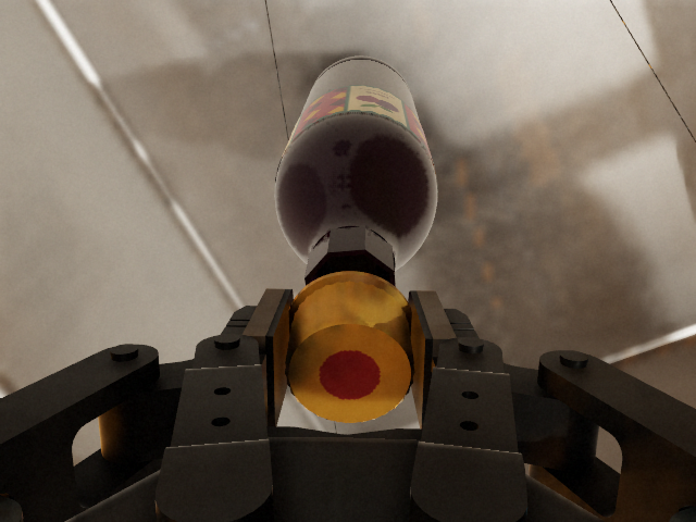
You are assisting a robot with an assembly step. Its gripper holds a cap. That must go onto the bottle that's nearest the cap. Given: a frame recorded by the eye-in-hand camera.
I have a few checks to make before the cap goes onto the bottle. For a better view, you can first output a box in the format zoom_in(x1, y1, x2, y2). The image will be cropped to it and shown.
zoom_in(230, 240, 430, 440)
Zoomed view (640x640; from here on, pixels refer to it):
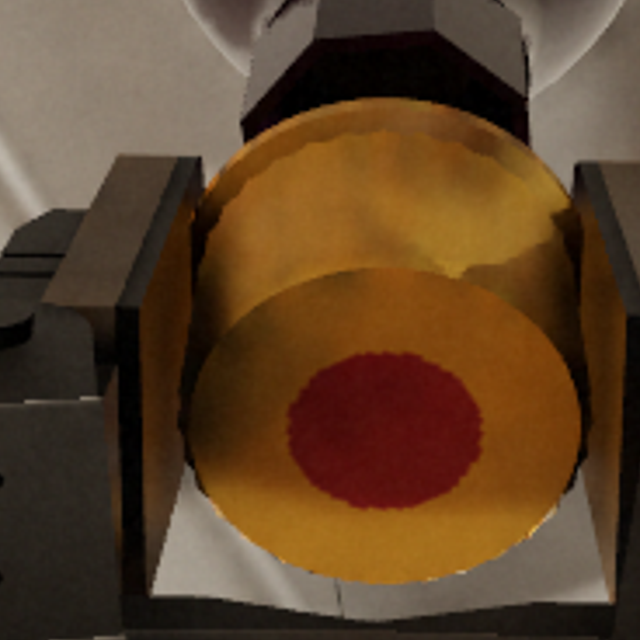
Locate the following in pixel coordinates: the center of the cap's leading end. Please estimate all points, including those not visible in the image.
(385, 279)
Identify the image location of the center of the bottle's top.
(389, 161)
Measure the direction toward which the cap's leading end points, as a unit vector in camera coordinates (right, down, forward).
[0.01, -0.45, 0.89]
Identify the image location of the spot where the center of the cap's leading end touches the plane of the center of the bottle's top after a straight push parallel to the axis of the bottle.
(390, 199)
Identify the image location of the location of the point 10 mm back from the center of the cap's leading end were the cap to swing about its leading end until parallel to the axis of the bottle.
(382, 350)
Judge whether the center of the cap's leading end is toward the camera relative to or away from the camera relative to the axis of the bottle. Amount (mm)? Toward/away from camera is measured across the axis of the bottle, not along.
3.7 mm away
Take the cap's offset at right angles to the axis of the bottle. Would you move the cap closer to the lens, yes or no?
Yes
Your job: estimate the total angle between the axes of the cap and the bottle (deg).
1.5
